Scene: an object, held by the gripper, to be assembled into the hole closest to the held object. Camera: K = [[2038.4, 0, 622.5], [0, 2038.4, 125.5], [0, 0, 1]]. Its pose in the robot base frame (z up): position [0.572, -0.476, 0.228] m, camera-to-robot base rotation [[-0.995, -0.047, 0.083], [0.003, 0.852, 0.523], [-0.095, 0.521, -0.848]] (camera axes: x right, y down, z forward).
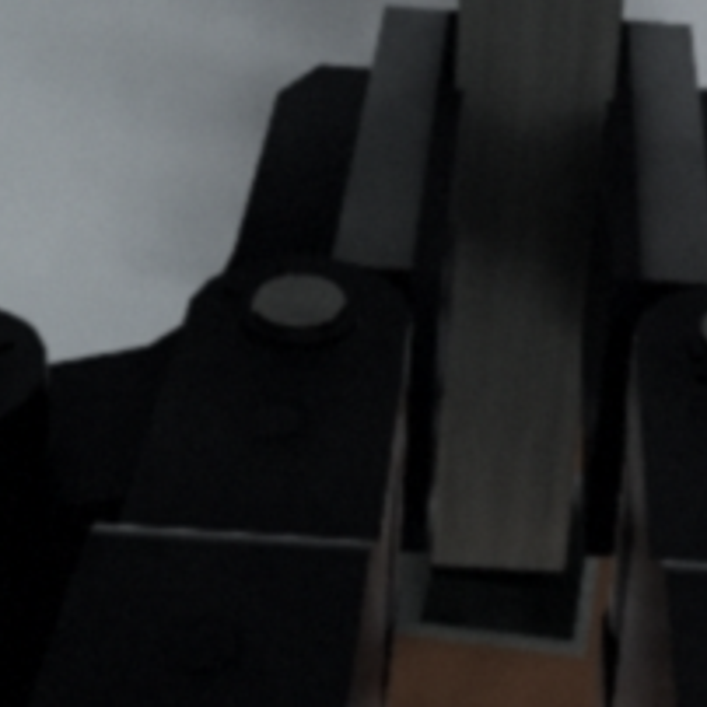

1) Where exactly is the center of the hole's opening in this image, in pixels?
(500, 550)
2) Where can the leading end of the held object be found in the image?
(501, 503)
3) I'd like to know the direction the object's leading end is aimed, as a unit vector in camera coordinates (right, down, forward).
[-0.09, 0.80, 0.59]
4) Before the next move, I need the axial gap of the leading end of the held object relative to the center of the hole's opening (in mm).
5.6
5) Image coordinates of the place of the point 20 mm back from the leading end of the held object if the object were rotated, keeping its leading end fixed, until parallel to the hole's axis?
(513, 315)
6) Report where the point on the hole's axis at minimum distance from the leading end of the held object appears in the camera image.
(503, 501)
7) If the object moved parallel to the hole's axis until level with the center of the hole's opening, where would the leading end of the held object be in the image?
(498, 551)
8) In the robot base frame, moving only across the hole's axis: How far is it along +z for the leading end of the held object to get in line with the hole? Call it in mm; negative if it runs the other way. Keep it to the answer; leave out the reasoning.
-0.2
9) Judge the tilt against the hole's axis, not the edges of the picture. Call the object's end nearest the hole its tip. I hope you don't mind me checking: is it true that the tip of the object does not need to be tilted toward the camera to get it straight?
No
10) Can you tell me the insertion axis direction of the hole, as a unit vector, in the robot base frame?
[0.08, 1.00, 0.00]
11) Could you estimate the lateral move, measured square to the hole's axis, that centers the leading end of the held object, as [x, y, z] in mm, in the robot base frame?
[-0.1, 0.0, -0.2]
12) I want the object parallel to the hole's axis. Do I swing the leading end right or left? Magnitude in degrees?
1° right
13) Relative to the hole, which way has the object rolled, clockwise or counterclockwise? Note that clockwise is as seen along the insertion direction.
counterclockwise
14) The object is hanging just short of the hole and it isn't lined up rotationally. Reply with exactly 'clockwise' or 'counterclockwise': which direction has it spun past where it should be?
counterclockwise
